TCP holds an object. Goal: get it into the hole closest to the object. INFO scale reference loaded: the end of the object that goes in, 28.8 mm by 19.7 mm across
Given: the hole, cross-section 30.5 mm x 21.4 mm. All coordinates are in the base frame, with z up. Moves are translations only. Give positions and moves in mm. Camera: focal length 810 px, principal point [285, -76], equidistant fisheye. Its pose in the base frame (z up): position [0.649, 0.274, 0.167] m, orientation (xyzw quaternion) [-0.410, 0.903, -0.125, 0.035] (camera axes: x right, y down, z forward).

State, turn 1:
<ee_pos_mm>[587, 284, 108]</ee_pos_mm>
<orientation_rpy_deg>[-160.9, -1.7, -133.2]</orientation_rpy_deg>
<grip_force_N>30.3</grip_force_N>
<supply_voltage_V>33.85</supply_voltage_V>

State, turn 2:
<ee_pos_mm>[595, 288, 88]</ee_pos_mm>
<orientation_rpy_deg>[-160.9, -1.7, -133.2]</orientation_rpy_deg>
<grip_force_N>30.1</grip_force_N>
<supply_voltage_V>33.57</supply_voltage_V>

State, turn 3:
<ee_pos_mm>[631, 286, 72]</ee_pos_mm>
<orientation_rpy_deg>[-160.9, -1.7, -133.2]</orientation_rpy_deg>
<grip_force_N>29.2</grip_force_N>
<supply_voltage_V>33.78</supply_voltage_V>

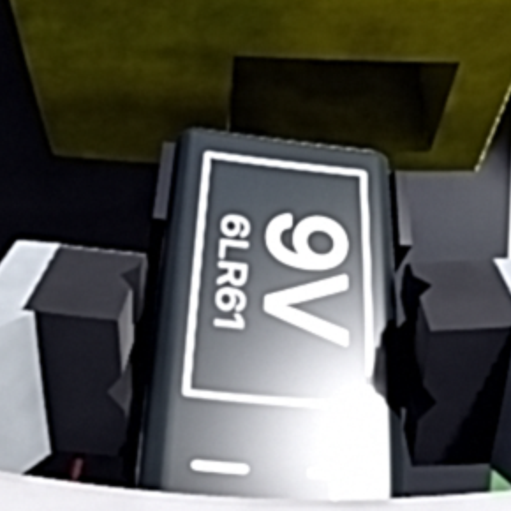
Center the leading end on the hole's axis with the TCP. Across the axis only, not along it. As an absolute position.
[624, 280, 71]
